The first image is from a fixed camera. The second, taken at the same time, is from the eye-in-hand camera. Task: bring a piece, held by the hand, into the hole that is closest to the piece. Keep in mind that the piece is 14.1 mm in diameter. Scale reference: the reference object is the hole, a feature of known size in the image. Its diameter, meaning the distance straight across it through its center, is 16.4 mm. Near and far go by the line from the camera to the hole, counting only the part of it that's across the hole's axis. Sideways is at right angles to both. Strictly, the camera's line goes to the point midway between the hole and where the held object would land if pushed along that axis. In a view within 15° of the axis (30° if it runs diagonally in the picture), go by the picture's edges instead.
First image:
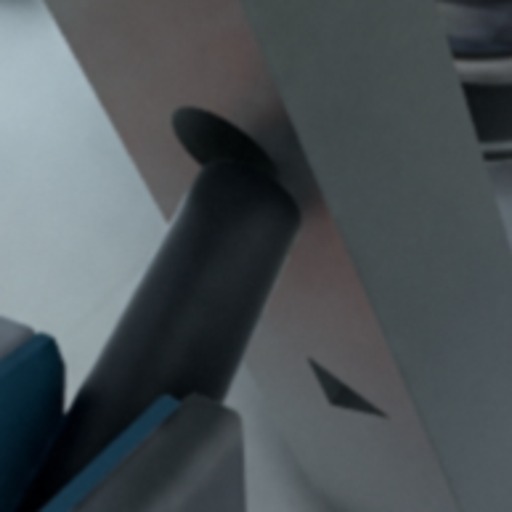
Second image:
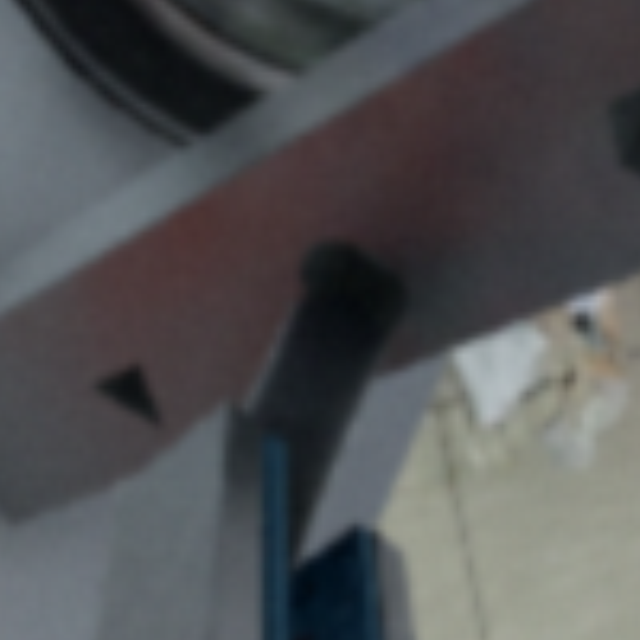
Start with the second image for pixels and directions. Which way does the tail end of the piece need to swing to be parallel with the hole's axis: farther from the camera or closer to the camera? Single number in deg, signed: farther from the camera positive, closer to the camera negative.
-1
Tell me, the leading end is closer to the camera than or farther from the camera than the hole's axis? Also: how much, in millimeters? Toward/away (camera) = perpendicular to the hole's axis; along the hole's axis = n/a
farther, 5.6 mm
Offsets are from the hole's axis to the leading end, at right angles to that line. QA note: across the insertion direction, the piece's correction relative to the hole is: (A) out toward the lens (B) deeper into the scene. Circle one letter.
A
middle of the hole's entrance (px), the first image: (225, 153)
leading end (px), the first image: (254, 188)
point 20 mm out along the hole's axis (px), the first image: (135, 281)
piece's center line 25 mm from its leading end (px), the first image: (167, 364)
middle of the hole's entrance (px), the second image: (353, 289)
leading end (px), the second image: (343, 318)
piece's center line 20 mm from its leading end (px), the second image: (294, 429)
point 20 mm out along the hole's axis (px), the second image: (282, 385)
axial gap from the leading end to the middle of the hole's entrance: 0.5 mm
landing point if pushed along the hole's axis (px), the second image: (345, 315)
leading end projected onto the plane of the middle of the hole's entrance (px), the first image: (256, 185)
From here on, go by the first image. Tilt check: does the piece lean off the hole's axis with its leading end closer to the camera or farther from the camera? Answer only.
farther
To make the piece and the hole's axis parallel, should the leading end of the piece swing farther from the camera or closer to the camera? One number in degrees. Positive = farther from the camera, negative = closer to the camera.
-7
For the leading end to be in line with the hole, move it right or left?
left
